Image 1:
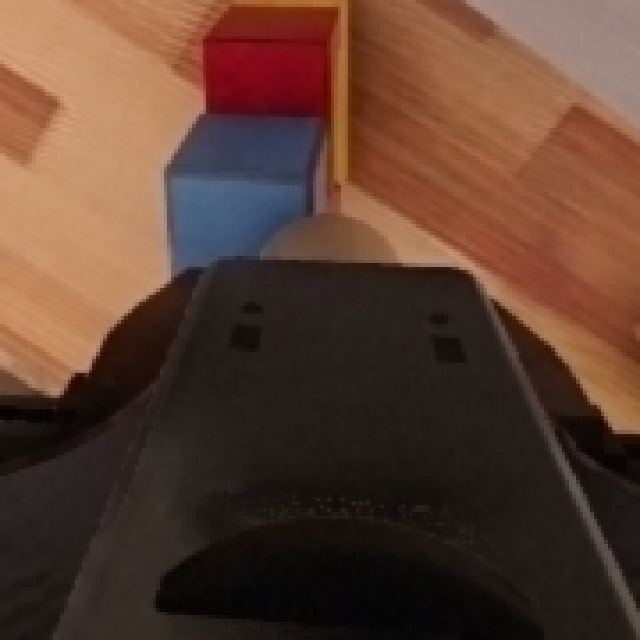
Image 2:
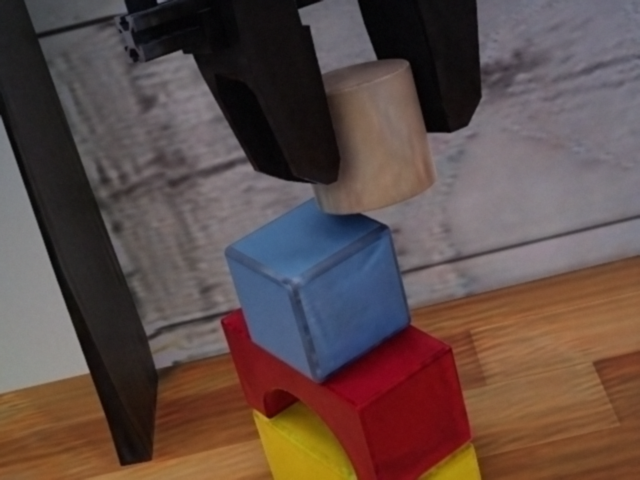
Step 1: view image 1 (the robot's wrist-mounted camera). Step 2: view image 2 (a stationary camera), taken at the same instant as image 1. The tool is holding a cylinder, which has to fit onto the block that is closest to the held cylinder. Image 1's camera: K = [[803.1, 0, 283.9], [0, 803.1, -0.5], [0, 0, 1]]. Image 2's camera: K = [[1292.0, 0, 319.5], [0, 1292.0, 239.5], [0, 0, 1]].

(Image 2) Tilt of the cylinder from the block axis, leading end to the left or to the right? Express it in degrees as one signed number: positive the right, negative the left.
0.6
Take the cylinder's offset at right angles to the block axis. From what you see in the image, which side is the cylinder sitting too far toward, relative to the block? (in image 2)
The right
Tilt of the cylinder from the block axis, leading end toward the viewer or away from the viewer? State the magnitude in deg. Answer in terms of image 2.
Toward, 13.2°
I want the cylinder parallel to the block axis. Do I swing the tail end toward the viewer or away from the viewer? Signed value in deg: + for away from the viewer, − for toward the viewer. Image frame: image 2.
-13.2
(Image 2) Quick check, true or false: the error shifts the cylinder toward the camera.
False
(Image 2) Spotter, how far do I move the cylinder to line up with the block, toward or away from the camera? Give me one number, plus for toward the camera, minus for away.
+4.1 mm
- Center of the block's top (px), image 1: [238, 239]
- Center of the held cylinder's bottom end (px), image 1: [329, 286]
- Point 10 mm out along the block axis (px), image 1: [227, 268]
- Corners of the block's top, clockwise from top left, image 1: [161, 168], [312, 177], [314, 308], [169, 296]
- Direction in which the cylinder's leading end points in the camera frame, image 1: [0.05, -0.07, 1.00]
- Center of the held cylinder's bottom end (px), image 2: [377, 193]
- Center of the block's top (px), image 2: [304, 235]
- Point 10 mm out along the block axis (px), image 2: [294, 199]
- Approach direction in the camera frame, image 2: [0.23, 0.84, 0.50]
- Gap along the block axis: 0.0040 m
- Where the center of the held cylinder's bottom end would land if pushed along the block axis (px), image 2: [380, 207]
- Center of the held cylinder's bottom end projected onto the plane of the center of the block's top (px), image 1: [331, 274]
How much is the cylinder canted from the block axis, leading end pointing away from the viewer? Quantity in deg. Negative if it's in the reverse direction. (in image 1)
12.9
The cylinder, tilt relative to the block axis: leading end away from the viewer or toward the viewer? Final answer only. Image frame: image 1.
Away
